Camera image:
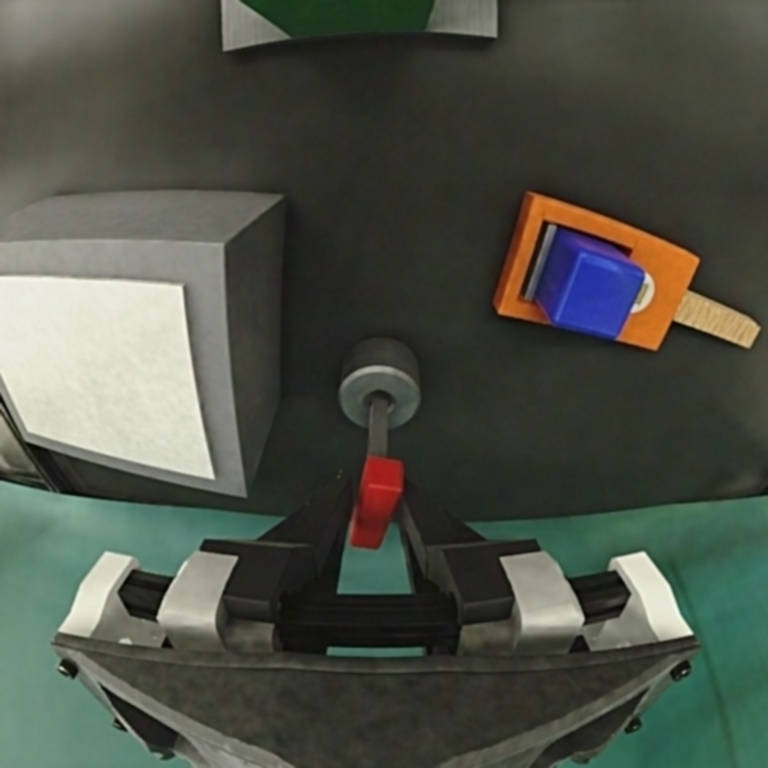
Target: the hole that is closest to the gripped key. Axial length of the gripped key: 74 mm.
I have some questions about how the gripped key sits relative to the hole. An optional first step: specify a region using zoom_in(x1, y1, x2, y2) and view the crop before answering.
zoom_in(340, 350, 440, 450)
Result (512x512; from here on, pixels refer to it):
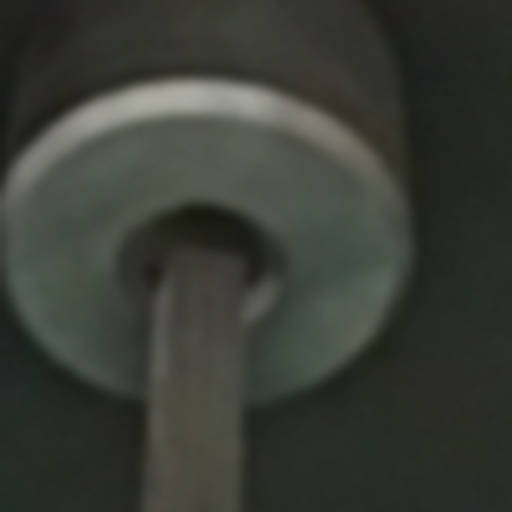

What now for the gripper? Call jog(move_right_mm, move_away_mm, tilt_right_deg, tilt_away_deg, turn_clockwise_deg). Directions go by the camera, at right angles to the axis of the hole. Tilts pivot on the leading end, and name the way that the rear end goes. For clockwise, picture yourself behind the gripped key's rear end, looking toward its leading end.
jog(-0.2, -0.2, 0, 1, 0)
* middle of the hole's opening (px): x=200, y=268
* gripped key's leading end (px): x=202, y=276
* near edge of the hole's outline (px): x=203, y=206
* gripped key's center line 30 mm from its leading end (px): x=192, y=484
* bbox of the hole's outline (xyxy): [121, 206, 279, 327]
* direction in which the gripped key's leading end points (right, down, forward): [0.02, -0.60, 0.80]
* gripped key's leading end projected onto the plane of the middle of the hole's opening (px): x=202, y=270
